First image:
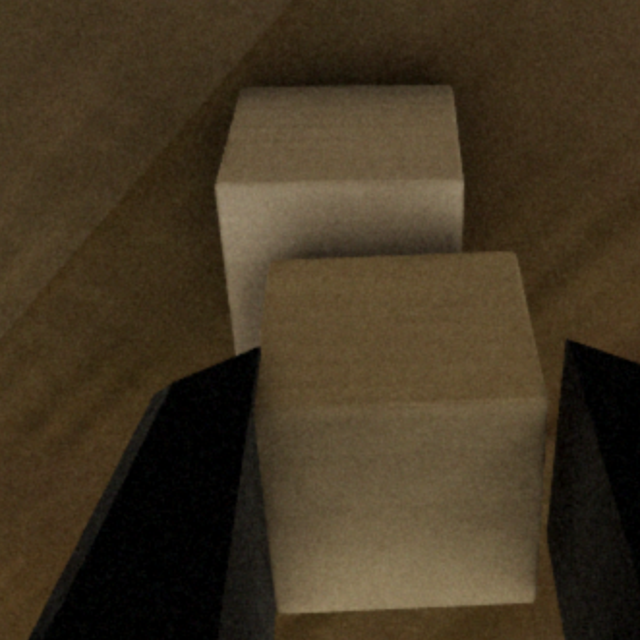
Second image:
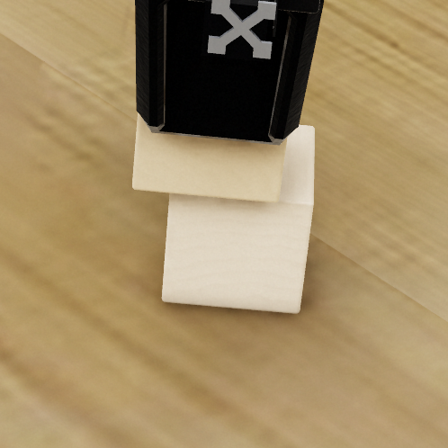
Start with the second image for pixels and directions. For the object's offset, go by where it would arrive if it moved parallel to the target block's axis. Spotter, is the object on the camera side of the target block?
Yes
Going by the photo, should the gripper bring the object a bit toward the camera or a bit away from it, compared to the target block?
A bit away from the camera, 6.2 mm.
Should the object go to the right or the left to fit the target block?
It should go to the right.
